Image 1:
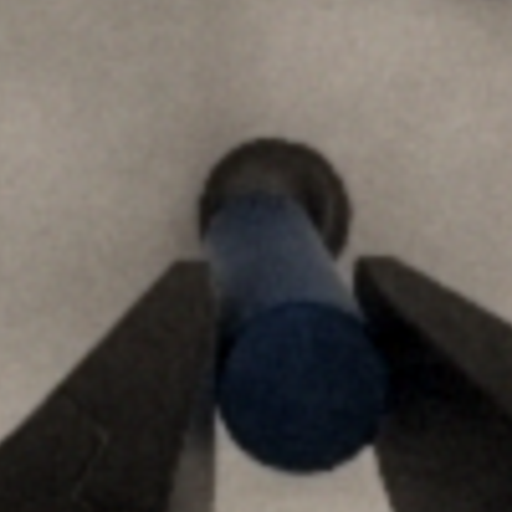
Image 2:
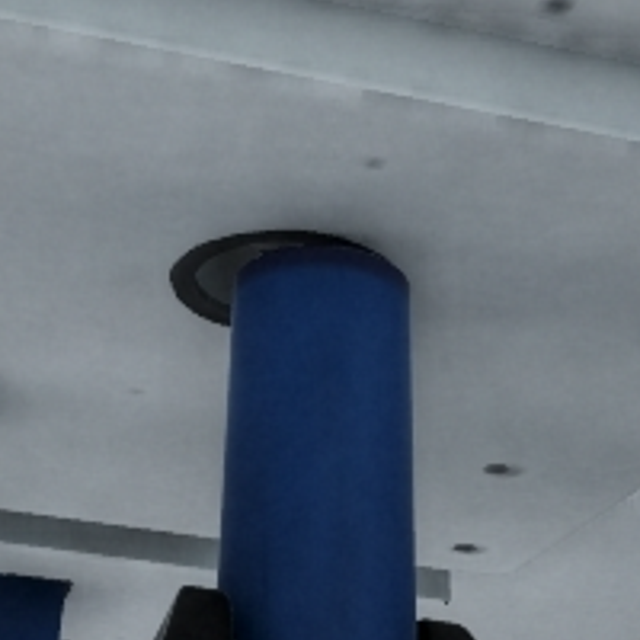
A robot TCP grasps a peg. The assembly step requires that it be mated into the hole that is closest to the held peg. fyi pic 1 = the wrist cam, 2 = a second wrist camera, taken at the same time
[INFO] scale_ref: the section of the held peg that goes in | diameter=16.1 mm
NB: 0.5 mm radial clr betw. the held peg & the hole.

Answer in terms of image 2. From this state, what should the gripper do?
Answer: Shift the peg 3 mm left and 3 mm away from the camera. Then slide it straight in.
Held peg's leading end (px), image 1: [260, 246]
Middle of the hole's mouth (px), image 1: [275, 215]
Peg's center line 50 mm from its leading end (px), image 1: [303, 387]
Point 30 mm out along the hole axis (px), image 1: [300, 273]
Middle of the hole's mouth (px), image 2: [285, 286]
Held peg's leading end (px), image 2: [321, 283]
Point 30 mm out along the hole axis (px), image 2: [273, 613]
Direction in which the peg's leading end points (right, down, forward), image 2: [0.05, -0.83, 0.56]
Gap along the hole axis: 1 mm
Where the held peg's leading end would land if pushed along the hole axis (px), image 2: [321, 271]
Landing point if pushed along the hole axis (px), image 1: [259, 244]
